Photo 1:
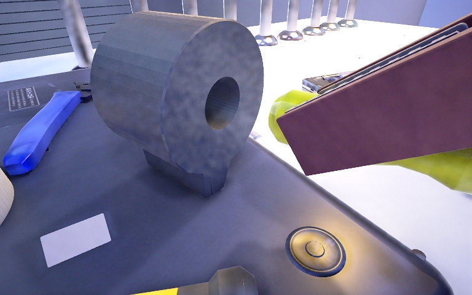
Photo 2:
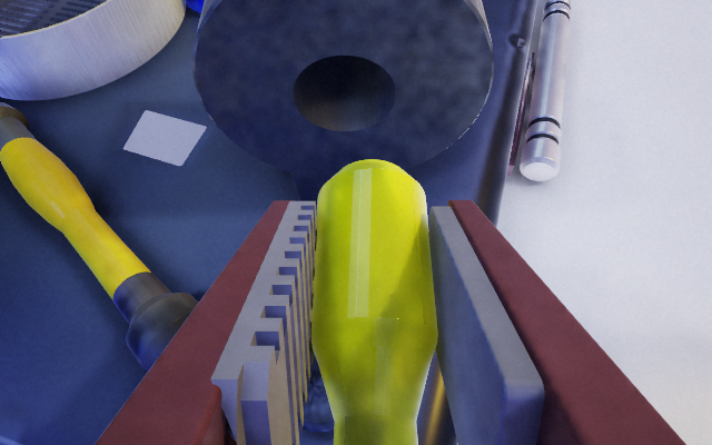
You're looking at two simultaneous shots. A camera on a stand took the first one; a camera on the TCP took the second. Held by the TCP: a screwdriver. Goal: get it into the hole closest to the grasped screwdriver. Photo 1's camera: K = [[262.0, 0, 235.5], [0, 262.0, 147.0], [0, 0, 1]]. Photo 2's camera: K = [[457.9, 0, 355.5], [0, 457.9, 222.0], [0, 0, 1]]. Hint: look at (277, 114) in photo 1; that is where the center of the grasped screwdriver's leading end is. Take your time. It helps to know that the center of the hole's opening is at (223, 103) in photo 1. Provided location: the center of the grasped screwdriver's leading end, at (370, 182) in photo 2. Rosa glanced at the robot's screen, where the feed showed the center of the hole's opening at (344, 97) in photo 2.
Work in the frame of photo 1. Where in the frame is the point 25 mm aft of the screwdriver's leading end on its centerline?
(349, 132)
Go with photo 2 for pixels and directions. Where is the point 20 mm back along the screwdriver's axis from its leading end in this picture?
(373, 283)
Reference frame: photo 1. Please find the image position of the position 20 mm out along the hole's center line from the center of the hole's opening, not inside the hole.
(267, 118)
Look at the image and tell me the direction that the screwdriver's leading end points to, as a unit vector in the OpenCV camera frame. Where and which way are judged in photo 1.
[-0.78, -0.30, 0.54]
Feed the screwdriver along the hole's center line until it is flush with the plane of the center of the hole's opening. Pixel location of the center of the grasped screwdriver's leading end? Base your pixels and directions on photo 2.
(367, 96)
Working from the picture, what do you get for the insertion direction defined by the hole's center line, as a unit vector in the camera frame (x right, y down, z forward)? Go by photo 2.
[-0.02, -0.87, 0.50]
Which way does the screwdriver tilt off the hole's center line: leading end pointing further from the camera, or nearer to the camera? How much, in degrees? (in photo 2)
2.8 degrees further
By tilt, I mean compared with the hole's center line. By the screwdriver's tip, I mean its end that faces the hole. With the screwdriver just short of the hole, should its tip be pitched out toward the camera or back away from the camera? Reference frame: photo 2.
Out toward the camera
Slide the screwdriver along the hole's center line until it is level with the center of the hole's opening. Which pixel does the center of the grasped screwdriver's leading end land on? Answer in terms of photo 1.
(230, 99)
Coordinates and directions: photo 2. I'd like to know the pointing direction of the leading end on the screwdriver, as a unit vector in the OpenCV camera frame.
[0.00, -0.84, 0.54]
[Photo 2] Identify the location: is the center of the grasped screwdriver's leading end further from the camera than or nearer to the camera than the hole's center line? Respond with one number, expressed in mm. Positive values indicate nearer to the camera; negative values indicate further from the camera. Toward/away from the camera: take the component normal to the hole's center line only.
0.0
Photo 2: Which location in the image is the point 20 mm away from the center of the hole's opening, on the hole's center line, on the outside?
(345, 177)
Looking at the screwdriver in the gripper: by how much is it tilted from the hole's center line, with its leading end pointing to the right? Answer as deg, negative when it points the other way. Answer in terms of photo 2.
0.8
